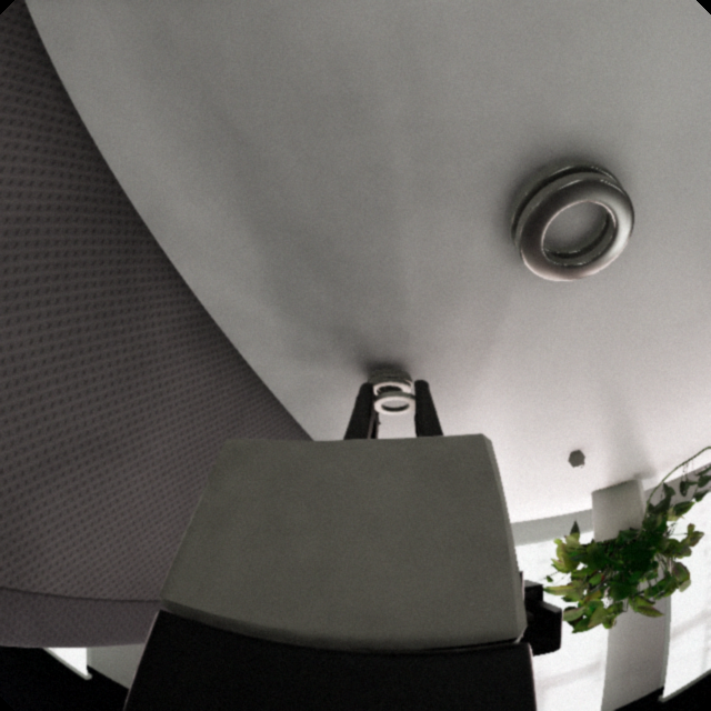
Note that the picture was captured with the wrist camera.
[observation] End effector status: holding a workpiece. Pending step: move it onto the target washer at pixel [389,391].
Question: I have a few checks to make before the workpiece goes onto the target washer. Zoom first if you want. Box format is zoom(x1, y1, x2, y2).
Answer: zoom(350, 310, 470, 430)
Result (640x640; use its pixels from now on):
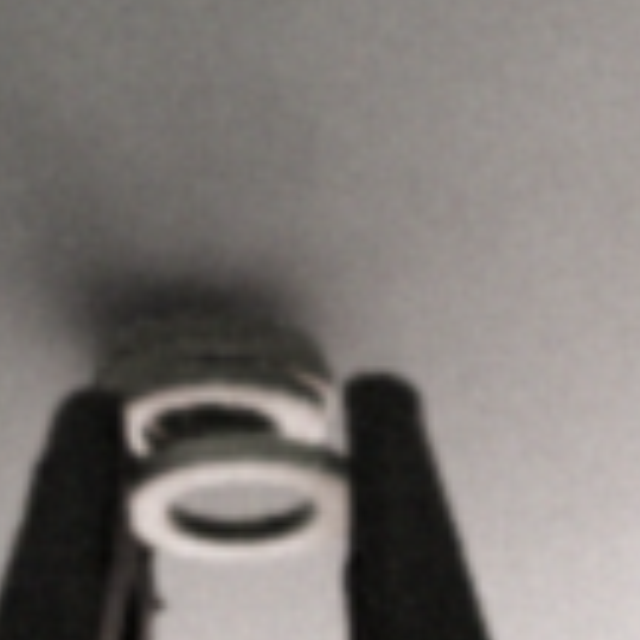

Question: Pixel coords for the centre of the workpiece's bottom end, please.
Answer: (239, 490)

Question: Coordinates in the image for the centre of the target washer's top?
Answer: (210, 436)

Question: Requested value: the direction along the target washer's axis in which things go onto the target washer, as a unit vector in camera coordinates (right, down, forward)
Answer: [0.03, -0.85, 0.53]

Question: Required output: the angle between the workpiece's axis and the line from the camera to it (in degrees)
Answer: 66°

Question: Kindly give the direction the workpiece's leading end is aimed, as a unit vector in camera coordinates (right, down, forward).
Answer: [0.04, -0.85, 0.53]

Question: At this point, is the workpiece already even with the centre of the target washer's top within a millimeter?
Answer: No

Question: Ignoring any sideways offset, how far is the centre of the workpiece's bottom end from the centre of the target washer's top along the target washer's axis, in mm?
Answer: 8.3 mm

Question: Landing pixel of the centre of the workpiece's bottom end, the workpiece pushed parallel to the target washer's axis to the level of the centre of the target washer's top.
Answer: (236, 393)

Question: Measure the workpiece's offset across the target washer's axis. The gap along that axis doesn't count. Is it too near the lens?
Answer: Yes

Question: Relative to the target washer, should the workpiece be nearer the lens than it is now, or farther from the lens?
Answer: Farther

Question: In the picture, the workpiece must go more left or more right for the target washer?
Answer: More left

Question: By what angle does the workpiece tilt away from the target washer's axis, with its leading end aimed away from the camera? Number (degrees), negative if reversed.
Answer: 1

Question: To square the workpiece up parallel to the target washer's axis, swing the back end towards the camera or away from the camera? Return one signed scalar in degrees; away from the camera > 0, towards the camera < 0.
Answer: 1
